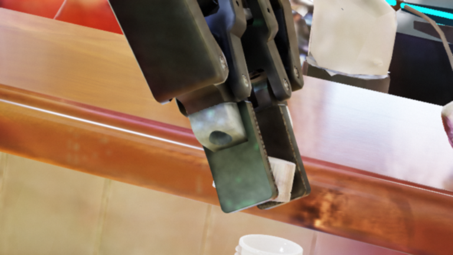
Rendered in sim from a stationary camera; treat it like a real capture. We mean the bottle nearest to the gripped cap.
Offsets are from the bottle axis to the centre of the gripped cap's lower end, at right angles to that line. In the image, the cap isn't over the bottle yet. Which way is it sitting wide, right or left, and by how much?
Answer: Left, 11.2 mm

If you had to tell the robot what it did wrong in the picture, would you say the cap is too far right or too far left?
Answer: I'd say it's too far left.

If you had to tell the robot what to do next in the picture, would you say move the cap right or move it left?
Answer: I'd say move it right.

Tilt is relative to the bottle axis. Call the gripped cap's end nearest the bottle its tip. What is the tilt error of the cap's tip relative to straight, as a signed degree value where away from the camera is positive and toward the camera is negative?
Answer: -9°

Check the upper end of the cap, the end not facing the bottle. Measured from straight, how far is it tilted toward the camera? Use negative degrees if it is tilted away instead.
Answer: -9°
